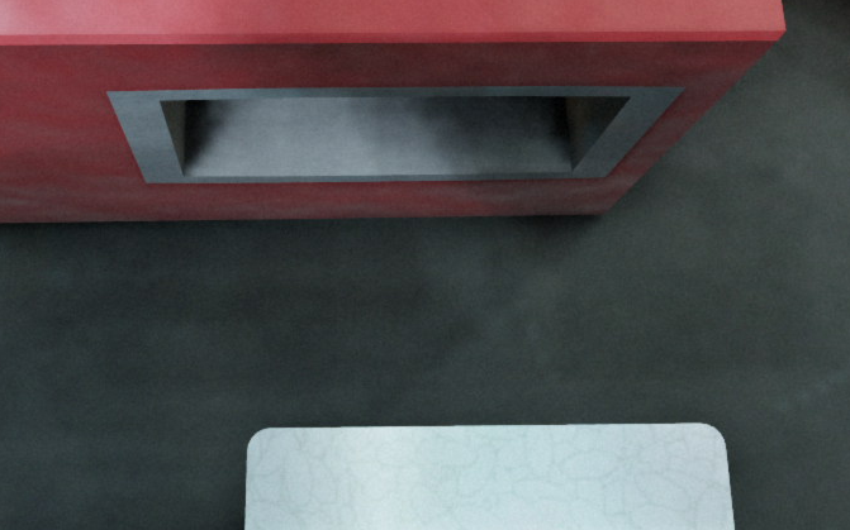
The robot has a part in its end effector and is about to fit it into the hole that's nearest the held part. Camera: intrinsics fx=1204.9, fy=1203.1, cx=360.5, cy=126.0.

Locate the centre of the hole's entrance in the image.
(387, 140)
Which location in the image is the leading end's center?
(478, 438)
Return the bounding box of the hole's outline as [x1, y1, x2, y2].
[158, 95, 632, 177]
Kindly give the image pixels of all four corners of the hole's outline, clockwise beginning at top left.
(158, 99), (632, 95), (571, 172), (183, 177)
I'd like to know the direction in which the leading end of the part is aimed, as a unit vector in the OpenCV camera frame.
[0.00, -0.94, 0.35]
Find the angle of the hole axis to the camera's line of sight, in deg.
73 deg
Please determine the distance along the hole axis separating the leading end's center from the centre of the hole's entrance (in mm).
27.0 mm
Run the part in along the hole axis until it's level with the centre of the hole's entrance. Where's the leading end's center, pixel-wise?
(462, 146)
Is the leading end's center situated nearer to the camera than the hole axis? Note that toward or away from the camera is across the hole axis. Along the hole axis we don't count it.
No
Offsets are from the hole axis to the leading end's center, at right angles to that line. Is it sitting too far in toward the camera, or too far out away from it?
Too far out away from it
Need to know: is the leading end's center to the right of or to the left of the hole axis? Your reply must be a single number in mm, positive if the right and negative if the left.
6.9
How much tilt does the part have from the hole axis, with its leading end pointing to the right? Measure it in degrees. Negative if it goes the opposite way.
1
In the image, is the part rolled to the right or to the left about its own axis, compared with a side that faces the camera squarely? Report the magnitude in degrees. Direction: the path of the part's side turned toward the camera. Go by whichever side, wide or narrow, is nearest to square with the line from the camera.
Right, 2 deg
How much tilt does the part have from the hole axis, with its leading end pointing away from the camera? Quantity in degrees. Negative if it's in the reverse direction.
2
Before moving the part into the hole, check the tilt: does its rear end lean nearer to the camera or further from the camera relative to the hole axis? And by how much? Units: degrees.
Nearer, 2 deg
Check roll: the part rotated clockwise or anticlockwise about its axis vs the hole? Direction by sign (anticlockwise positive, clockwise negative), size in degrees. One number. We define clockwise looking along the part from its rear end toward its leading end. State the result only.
6
